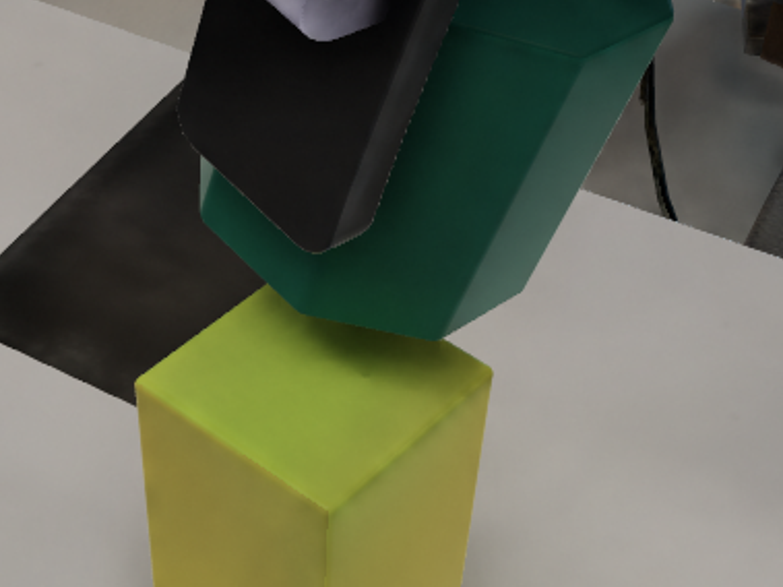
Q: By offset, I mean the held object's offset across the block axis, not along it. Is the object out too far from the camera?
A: Yes

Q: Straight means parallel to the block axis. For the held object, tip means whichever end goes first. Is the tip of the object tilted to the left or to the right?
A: The tip is tilted to the left.

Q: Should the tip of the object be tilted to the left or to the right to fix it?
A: The tip should be tilted to the right.

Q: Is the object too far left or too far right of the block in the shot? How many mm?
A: Right, 4.3 mm

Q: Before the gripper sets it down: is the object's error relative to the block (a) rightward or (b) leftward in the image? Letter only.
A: a

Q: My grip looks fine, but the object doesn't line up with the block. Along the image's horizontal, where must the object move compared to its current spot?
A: To the left of it.

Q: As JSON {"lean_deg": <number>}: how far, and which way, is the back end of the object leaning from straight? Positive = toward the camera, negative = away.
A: {"lean_deg": 3}
